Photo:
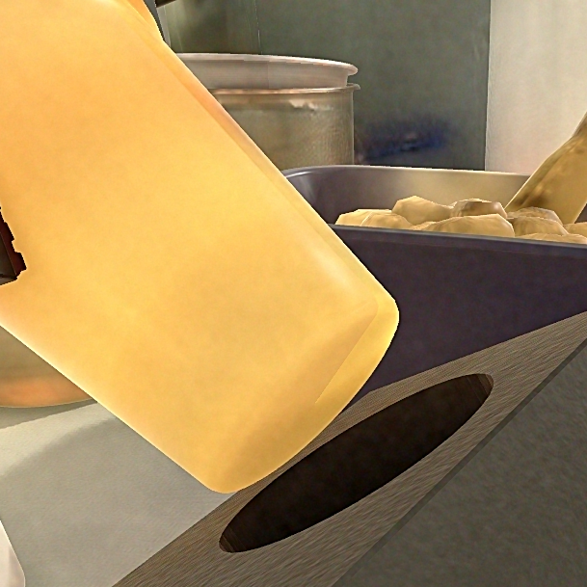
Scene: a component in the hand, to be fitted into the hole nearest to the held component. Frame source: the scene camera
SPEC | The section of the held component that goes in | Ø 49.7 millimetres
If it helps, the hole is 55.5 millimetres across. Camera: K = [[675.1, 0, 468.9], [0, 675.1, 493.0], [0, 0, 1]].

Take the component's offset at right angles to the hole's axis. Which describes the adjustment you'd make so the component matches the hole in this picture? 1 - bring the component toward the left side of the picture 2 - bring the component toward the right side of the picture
2
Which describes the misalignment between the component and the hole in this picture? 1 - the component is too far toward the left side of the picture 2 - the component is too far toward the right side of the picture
1
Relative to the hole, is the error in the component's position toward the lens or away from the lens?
Away from the lens
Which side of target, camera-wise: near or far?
Far.
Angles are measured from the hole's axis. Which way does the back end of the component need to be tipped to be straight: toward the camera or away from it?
The back end needs to be tipped toward the camera.
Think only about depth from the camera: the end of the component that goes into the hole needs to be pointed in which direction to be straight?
Away from the camera
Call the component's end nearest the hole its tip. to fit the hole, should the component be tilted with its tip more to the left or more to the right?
left
